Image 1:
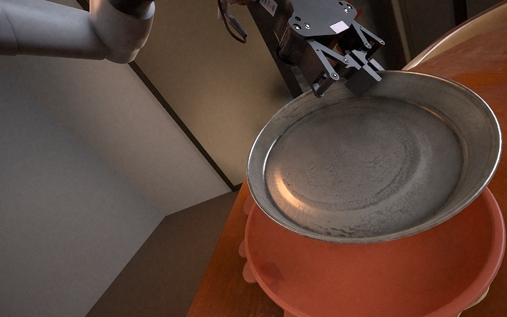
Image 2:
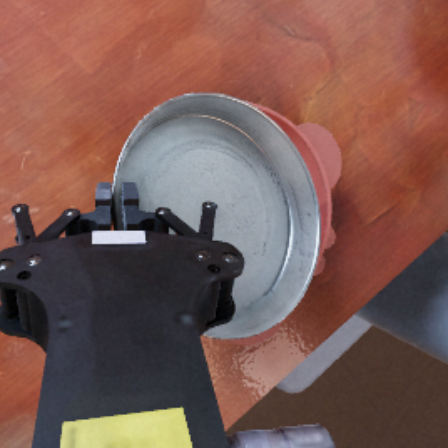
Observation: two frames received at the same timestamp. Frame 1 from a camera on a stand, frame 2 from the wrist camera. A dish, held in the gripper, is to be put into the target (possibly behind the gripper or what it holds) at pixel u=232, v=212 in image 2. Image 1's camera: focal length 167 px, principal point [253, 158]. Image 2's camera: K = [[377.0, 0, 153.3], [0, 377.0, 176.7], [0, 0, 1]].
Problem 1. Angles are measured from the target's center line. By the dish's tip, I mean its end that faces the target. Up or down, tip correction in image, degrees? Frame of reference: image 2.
Up 17°
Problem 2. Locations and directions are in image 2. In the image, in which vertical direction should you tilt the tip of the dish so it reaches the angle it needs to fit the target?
Up
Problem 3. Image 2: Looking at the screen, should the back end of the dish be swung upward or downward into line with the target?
downward
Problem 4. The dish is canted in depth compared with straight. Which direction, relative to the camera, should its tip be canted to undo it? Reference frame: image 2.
Away from the camera
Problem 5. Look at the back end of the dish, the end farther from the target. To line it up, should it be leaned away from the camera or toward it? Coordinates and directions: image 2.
Toward it
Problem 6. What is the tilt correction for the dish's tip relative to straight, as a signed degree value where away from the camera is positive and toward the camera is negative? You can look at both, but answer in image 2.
+8°
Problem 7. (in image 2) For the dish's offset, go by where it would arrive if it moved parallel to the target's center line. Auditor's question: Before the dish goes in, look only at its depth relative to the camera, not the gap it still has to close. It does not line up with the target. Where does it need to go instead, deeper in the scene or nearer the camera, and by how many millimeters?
Deeper in the scene, 25.6 mm
